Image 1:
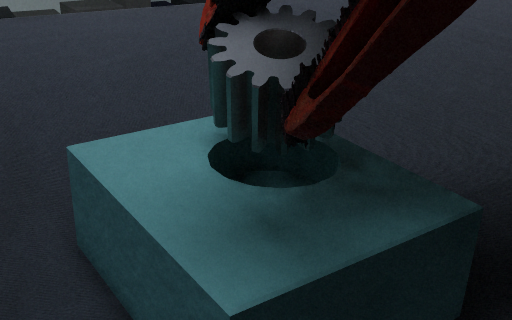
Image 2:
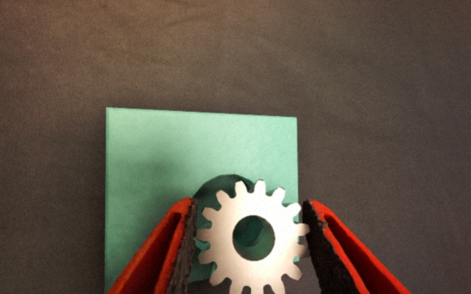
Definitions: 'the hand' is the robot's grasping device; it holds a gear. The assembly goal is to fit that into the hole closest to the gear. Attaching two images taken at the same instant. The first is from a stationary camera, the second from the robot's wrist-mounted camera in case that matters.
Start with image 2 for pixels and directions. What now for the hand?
Tilt the gear's back end 17° to the right and 13° toward the bottom of the picture, pivoting on its leading end. Shift the gear 0.5 cm to the left and 0.4 cm toward the top of the picture. Then push it straight in.
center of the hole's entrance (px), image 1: [274, 157]
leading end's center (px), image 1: [276, 109]
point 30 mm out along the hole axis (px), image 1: [278, 67]
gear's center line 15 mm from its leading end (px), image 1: [278, 72]
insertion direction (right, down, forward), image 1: [-0.03, 0.91, 0.42]
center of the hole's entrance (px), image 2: [228, 215]
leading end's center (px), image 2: [247, 229]
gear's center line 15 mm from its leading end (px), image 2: [250, 233]
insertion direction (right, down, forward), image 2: [-0.33, 0.03, 0.94]
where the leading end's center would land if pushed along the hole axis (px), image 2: [237, 221]
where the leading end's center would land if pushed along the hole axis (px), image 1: [274, 149]

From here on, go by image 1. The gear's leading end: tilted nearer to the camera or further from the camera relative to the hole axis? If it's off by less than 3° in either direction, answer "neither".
further

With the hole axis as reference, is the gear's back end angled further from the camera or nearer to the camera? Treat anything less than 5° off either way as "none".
nearer
